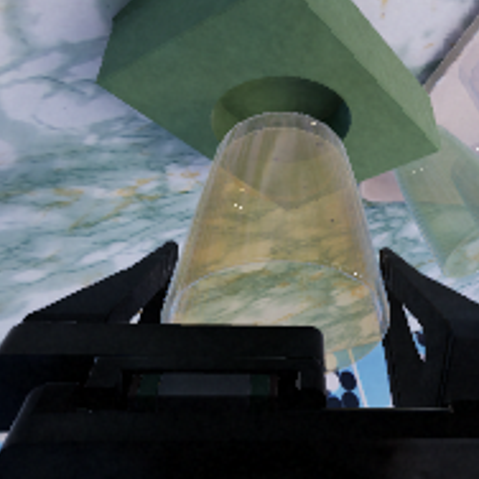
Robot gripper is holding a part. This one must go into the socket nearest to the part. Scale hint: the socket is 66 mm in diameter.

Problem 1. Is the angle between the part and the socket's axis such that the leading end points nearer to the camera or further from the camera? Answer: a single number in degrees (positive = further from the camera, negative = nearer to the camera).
10.5
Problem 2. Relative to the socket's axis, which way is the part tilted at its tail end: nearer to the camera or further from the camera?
nearer
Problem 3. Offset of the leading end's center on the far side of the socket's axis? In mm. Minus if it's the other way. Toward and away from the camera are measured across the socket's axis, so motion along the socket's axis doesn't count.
-6.6
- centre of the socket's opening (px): (281, 123)
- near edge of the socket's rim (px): (281, 75)
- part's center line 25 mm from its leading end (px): (281, 201)
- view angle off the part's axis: 44.6°
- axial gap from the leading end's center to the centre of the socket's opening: 24.2 mm
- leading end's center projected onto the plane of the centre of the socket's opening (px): (282, 114)
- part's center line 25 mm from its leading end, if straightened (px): (281, 208)
